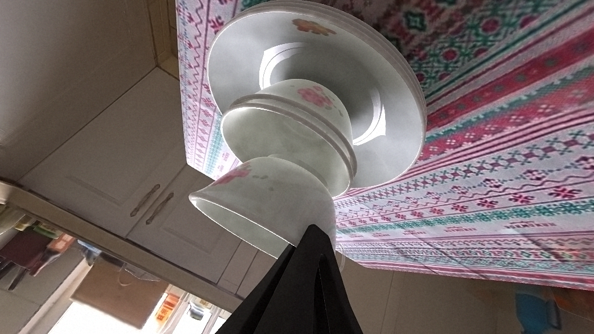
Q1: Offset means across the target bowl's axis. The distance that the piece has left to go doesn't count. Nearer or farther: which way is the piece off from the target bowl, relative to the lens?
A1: Farther

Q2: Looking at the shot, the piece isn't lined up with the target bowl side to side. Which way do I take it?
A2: Left

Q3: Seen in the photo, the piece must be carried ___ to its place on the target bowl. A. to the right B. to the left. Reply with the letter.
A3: B

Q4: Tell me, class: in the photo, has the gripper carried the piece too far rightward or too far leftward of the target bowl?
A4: It has carried it too far rightward.

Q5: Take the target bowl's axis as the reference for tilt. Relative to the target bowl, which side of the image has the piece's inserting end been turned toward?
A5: Right

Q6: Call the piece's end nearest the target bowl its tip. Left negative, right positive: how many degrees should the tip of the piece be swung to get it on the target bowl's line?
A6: -2°

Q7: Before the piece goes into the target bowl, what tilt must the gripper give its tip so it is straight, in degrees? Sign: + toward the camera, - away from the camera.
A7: -2°

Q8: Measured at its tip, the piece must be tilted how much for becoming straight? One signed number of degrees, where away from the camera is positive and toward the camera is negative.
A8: +2°

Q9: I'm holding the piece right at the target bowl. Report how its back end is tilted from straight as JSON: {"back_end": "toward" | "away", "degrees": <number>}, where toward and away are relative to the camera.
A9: {"back_end": "away", "degrees": 2}
